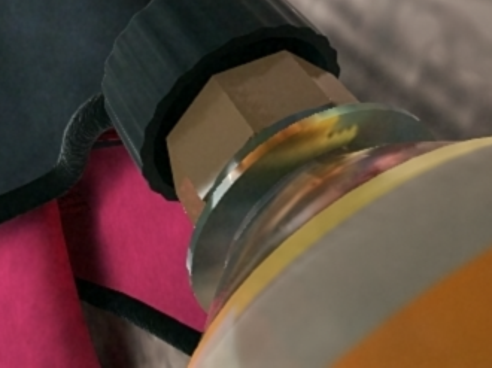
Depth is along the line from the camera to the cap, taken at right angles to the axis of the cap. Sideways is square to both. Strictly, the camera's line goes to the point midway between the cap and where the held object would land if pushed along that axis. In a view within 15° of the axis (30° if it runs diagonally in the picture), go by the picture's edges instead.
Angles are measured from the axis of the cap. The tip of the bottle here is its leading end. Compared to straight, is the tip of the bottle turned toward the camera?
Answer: No
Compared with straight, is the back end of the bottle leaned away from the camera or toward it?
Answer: Toward the camera
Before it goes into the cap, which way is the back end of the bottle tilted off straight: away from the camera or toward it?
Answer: The back end is tilted 8° toward the camera.
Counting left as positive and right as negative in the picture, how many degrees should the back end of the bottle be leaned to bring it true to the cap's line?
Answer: -2°
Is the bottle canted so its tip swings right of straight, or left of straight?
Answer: Right
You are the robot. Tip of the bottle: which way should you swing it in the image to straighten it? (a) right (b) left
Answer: b
